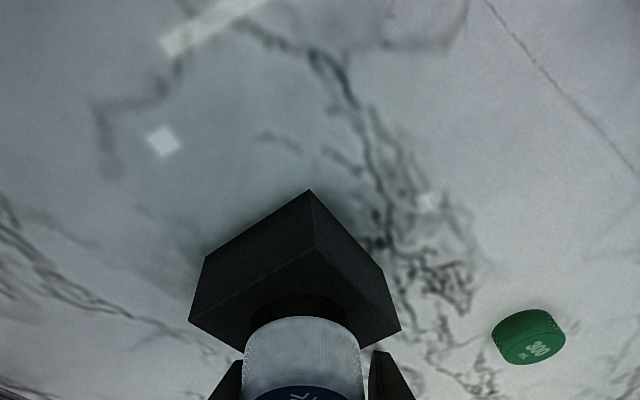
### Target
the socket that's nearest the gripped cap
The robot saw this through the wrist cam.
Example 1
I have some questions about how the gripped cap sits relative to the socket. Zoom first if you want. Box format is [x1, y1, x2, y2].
[200, 140, 460, 400]
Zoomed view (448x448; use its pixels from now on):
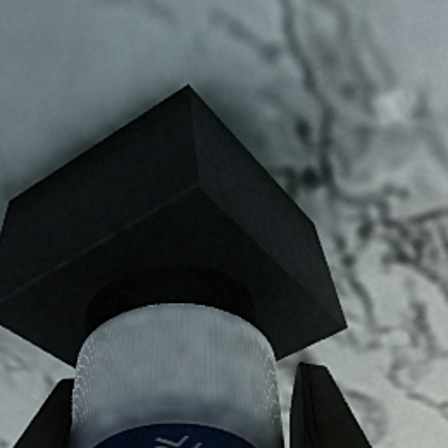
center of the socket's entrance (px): (171, 322)
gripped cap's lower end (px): (176, 368)
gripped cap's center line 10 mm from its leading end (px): (175, 433)
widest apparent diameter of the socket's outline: 173 px
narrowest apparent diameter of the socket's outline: 104 px
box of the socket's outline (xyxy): [83, 265, 256, 370]
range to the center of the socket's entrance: 11.2 cm
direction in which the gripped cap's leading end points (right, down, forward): [-0.02, -0.52, 0.86]
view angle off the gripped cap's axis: 56 deg
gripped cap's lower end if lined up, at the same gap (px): (174, 398)
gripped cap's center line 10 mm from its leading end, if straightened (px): (180, 436)
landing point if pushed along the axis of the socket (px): (173, 292)

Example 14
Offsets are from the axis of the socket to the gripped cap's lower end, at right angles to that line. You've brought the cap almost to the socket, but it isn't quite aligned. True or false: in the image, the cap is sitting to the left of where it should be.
False

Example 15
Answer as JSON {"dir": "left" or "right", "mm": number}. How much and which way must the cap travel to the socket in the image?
{"dir": "left", "mm": 0.6}

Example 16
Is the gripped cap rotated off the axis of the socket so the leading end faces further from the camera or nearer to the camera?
further

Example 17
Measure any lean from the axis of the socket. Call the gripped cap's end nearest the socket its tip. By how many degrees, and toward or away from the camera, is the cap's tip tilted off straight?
4 degrees, away from the camera.

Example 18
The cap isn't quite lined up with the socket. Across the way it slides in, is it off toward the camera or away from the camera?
toward
